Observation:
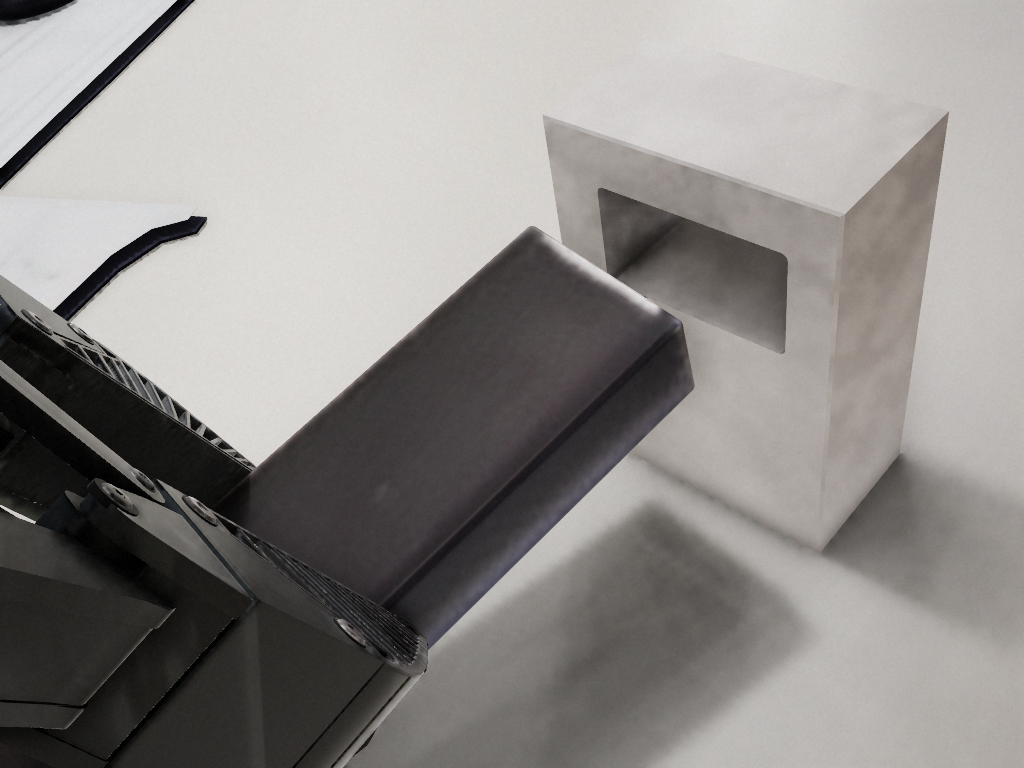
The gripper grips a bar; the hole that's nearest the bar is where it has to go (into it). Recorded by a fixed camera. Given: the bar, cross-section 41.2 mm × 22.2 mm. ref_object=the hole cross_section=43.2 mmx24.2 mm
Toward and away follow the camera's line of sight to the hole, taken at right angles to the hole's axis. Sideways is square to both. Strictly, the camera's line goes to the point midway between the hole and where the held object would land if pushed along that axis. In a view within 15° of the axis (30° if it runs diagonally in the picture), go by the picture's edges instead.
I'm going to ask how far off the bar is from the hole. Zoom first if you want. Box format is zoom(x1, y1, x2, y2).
zoom(310, 148, 930, 768)
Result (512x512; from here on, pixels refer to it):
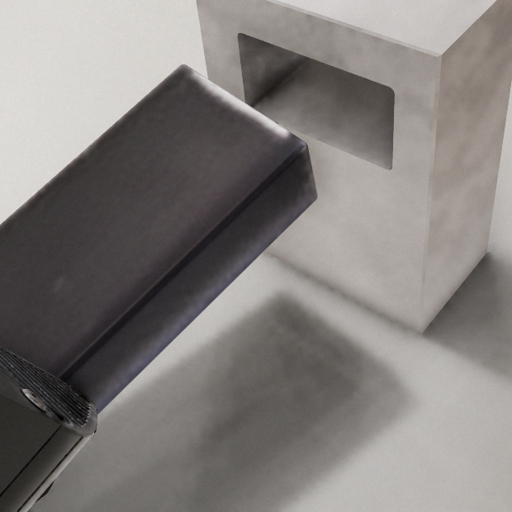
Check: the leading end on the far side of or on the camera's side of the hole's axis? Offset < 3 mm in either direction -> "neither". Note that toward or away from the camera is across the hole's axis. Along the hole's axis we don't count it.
far side
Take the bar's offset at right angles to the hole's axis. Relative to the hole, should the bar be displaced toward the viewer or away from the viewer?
Toward the viewer
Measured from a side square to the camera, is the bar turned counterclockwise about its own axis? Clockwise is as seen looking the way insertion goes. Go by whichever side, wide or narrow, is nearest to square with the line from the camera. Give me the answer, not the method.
yes
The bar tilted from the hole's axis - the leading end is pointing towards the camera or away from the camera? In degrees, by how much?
towards, 14 deg
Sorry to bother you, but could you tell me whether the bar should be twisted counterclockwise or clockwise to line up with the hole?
Counterclockwise
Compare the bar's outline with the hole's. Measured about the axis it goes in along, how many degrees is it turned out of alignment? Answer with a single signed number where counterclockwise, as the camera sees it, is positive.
-4 degrees
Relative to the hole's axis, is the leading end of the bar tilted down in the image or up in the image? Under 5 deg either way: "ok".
ok
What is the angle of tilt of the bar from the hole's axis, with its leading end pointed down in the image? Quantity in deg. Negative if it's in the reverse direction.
-1
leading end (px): (250, 128)
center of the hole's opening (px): (313, 100)
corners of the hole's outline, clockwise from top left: (236, 31), (394, 88), (392, 171), (246, 109)
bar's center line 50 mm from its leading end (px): (97, 271)
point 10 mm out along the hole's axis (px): (287, 123)
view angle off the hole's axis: 52 deg
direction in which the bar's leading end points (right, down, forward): [0.71, -0.66, 0.23]
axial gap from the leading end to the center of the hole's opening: 12 mm
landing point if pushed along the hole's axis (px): (281, 100)
